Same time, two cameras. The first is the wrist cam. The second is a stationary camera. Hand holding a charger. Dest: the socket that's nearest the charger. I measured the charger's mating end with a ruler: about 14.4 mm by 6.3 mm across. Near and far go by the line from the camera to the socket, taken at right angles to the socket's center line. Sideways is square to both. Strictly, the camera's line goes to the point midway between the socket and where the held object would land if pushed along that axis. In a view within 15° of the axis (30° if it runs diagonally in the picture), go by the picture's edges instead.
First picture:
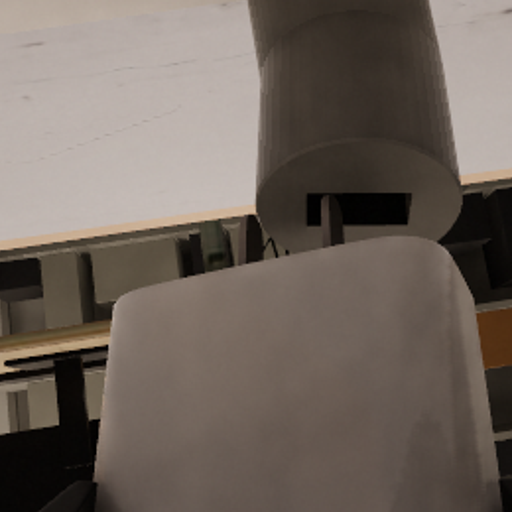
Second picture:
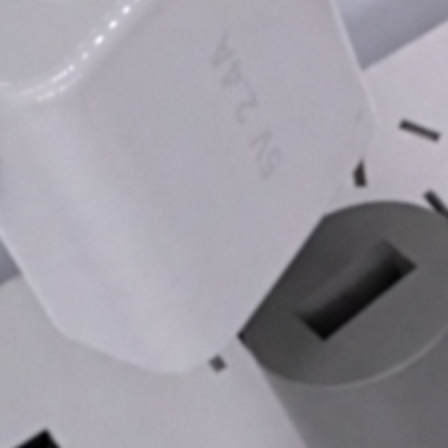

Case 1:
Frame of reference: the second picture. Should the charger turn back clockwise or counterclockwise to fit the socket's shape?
clockwise
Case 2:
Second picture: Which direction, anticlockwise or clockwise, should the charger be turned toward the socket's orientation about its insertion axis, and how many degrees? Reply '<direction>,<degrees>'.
clockwise,21
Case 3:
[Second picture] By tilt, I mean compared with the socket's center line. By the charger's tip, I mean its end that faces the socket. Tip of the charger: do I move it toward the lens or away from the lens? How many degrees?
Toward the lens, 4°
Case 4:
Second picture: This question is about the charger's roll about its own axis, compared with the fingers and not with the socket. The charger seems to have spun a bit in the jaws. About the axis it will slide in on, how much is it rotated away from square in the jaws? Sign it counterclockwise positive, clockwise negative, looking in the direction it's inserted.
22°
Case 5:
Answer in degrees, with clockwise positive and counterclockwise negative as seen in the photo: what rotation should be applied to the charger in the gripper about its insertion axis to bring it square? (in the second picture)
+22°
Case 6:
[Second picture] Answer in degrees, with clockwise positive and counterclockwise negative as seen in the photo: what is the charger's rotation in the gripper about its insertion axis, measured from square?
-22°
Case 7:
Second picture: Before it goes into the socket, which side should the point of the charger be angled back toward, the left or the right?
It should be angled back toward the right.
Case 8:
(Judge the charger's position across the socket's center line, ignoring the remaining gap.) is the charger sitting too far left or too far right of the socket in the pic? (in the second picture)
too far left
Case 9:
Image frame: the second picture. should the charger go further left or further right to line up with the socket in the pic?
further right
